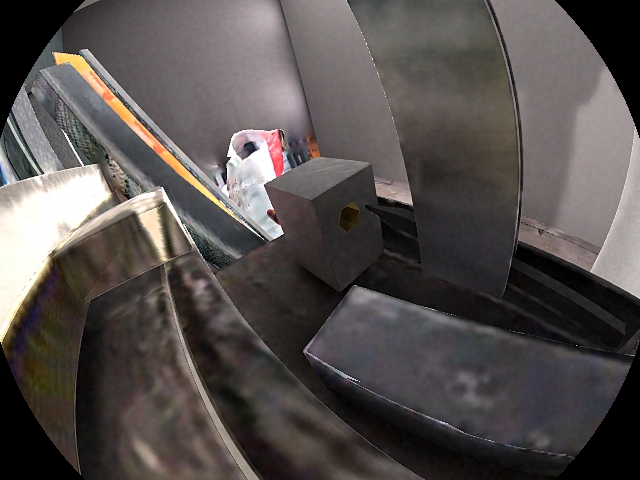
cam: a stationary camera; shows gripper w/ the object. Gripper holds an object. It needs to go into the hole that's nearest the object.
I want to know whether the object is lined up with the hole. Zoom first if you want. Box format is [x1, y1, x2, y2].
[340, 130, 460, 250]
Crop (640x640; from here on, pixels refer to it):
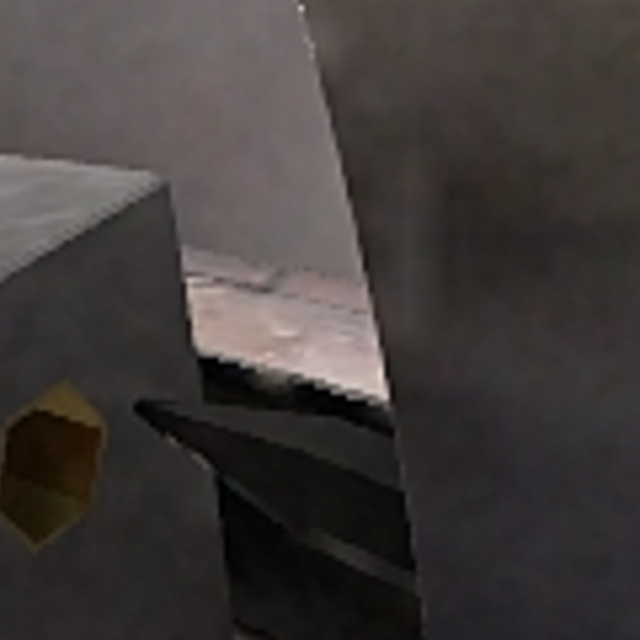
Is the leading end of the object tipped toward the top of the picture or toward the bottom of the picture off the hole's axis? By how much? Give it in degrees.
4° up
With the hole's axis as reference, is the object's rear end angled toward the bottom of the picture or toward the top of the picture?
Down
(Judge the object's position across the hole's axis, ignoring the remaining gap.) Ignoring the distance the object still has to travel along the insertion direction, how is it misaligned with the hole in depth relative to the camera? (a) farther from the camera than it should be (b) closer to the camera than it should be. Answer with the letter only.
a
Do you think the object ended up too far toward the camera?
No
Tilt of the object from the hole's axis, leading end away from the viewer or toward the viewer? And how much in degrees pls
6° toward
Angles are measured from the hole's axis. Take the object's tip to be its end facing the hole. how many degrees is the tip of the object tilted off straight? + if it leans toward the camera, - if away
+6°
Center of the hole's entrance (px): [50, 467]
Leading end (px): [136, 405]
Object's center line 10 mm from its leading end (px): [265, 457]
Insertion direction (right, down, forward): [-0.62, -0.33, 0.71]
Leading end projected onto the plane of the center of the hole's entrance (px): [98, 394]
